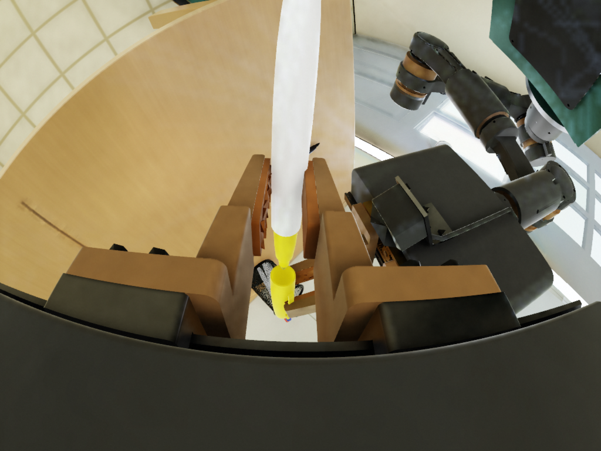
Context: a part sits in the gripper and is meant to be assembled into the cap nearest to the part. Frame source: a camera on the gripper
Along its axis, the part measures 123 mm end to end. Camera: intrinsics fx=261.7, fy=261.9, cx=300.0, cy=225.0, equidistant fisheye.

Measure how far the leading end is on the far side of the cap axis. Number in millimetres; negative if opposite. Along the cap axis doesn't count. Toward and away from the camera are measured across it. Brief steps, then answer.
Leading end at (283, 268), cap at (282, 275)
Gap along the axis ≈ 0.2 mm
Pushed straight in, it lands at (283, 269)
Its miss has a component of 6.1 px away from the camera
Scale that way ≈ 1.66 px/mm
Offset = 6.1 / 1.66 = 3.7 mm
Answer: +3.7
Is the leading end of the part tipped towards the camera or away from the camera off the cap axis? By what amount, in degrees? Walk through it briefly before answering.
If it were straight, the part would be seen about 31° from end-on
It's seen about 29° from end-on
Its tail end leans 31 - 29 = 2° towards the camera, so its leading end points away from the camera
Answer: Away, 2°
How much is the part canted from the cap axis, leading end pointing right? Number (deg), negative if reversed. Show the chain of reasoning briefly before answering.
Leading end at (283, 268)
50 mm back along its center line: (287, 202)
If it were straight, that would be at (285, 199)
The difference has a component of 1.7 px right
At about 2.69 px/mm, that's 1.7 / 2.69 = 0.6 mm
Its tail end leans asin(0.6 / 50) = 1° that way, so its leading end points left
Answer: -1
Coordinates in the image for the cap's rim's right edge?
(294, 275)
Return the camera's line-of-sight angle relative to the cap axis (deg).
29°
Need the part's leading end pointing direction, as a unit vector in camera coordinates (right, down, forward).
[-0.08, 0.63, 0.78]
